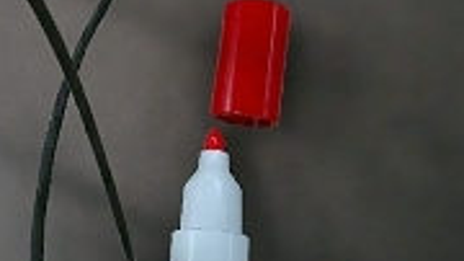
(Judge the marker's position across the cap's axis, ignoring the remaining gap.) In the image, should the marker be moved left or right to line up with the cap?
Right
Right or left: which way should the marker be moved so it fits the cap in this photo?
right
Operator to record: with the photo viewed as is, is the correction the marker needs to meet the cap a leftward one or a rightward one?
Rightward
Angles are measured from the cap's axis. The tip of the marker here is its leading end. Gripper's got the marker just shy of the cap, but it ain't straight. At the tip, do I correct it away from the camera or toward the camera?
Toward
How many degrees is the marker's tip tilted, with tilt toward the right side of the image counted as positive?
-5°
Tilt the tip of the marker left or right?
Right
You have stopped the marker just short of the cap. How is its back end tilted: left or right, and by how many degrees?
Right, 5°
